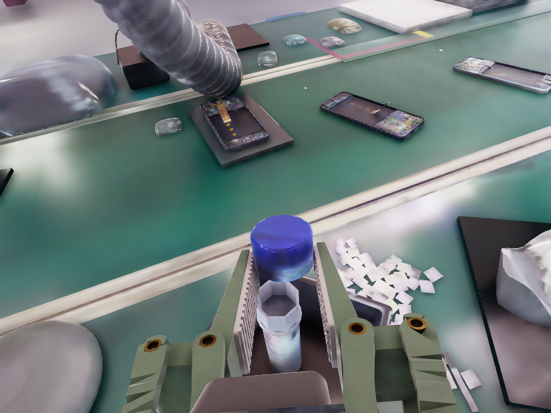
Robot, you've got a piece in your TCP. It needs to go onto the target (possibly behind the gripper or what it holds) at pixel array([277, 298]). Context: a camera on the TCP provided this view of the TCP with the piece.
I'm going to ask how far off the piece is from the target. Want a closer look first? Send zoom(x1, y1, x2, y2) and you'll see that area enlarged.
zoom(230, 180, 390, 340)
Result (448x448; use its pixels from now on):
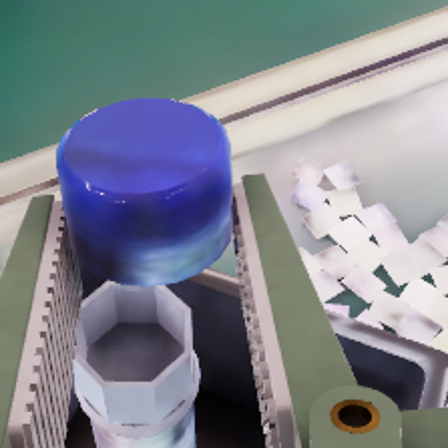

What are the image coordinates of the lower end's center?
[150, 225]

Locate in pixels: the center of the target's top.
[130, 331]

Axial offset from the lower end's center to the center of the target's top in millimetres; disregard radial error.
29 mm

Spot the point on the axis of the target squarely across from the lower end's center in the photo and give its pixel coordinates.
[120, 256]

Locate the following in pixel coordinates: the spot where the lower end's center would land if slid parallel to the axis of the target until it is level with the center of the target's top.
[157, 300]

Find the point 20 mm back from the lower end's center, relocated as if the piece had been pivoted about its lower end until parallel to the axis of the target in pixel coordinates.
[144, 163]

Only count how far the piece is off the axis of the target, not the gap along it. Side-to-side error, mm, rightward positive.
7 mm

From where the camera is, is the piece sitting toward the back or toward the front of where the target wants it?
back

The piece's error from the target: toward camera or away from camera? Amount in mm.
Away from camera, 7 mm.

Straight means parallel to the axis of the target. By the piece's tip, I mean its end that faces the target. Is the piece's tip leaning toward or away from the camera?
It's leaning toward the camera.

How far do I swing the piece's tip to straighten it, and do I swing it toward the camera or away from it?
12°, away from the camera

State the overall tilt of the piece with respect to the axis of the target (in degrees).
12 degrees
